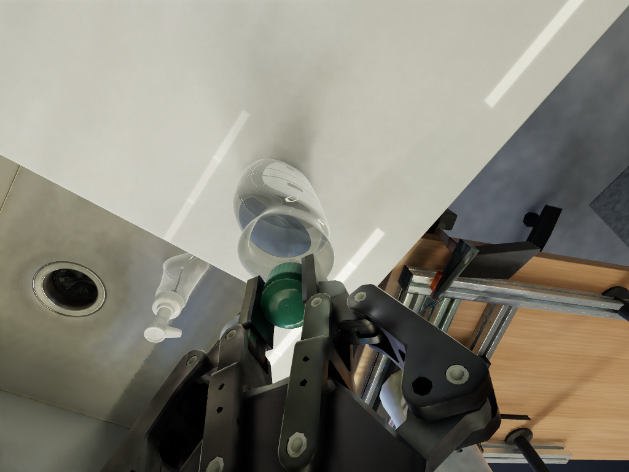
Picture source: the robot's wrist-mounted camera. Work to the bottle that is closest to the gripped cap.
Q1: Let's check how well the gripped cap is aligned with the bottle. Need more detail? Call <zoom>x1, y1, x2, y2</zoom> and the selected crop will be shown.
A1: <zoom>250, 220, 360, 330</zoom>
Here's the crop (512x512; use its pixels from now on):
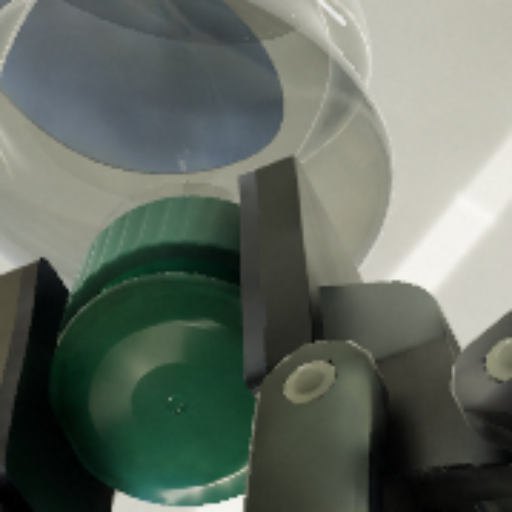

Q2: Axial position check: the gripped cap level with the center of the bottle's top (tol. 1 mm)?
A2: no
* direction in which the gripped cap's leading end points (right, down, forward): [0.03, -0.33, 0.94]
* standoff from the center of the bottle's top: 14.3 mm

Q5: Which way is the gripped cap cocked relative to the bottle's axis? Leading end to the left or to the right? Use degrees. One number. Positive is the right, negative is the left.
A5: 8

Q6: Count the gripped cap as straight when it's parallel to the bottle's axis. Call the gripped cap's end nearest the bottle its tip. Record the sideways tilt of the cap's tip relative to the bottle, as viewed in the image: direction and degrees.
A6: Right, 8°

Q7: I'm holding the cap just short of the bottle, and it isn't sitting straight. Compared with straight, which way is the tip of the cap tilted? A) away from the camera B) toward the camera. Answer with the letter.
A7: A

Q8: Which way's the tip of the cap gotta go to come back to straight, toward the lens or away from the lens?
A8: Toward
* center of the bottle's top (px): (185, 260)
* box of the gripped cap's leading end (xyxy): [73, 195, 317, 413]

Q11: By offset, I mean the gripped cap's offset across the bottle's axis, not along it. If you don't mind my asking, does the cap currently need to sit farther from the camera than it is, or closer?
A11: farther

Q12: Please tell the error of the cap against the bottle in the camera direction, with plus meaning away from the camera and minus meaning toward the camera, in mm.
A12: -2.0 mm
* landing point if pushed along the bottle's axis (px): (187, 246)
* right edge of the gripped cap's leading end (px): (318, 299)
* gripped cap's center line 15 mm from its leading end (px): (183, 370)
